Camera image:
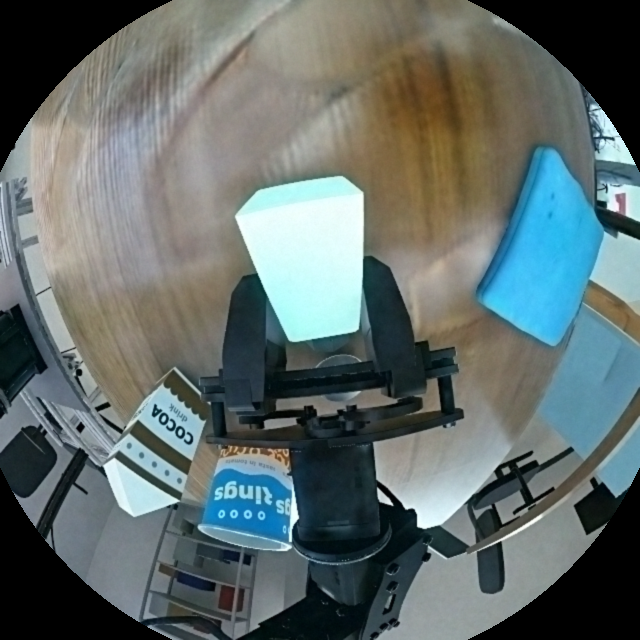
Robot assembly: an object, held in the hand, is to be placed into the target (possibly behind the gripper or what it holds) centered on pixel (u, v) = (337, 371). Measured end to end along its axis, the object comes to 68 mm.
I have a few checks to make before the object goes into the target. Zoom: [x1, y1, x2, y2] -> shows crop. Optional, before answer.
[160, 120, 470, 430]
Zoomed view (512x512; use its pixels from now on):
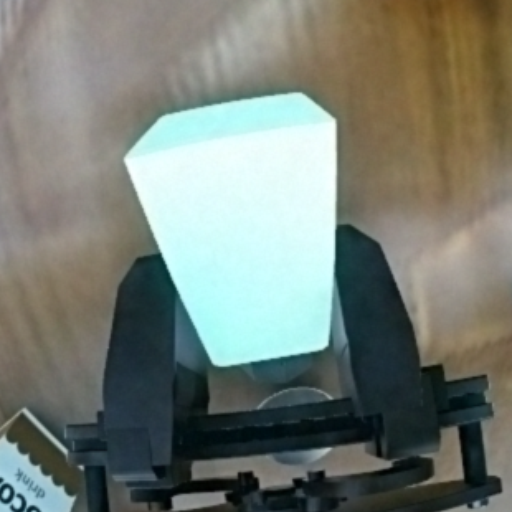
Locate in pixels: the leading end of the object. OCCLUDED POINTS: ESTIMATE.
[276, 355]
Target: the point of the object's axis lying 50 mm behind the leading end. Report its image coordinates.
[248, 192]
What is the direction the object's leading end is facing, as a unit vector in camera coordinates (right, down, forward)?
[0.14, 0.74, 0.66]
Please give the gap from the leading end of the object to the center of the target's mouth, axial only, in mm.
21 mm
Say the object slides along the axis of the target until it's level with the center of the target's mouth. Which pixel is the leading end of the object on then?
[290, 407]
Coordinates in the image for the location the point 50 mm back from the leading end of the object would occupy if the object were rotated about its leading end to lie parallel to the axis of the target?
[230, 185]
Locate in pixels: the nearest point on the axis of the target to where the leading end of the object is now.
[279, 362]
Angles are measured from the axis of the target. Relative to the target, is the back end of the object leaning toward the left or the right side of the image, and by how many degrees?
Toward the right side, 4 degrees
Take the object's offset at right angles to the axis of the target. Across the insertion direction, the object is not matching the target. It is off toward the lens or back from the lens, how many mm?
Back from the lens, 4 mm.
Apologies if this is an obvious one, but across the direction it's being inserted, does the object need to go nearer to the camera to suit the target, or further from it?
nearer
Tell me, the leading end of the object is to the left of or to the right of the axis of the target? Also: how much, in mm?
0 mm
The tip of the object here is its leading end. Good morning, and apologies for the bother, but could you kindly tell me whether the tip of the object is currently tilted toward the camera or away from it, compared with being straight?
Away
